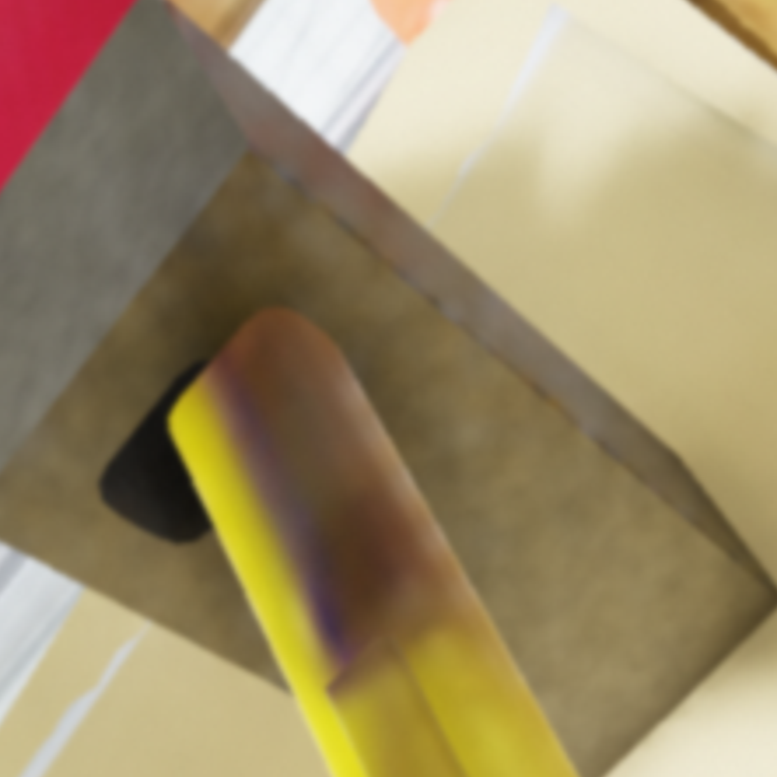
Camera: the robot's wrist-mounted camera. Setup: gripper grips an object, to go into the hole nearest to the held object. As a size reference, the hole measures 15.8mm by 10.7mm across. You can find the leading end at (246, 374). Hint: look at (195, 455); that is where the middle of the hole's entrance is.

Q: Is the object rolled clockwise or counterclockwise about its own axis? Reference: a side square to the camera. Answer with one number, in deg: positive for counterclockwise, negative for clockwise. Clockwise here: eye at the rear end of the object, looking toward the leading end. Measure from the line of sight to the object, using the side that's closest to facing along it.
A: 25
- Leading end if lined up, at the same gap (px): (199, 463)
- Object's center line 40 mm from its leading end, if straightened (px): (421, 701)
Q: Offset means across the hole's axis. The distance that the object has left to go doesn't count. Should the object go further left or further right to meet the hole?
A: left
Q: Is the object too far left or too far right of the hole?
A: right
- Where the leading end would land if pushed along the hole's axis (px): (242, 366)
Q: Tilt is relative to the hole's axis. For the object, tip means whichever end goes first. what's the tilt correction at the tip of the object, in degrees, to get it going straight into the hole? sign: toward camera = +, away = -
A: -6°
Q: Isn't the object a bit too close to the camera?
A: Yes
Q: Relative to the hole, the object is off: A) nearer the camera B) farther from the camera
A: A
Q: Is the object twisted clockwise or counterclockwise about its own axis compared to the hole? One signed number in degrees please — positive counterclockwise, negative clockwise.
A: 0
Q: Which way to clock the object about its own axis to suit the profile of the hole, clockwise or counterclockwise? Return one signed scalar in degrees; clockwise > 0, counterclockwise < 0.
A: 0
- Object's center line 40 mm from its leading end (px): (434, 739)
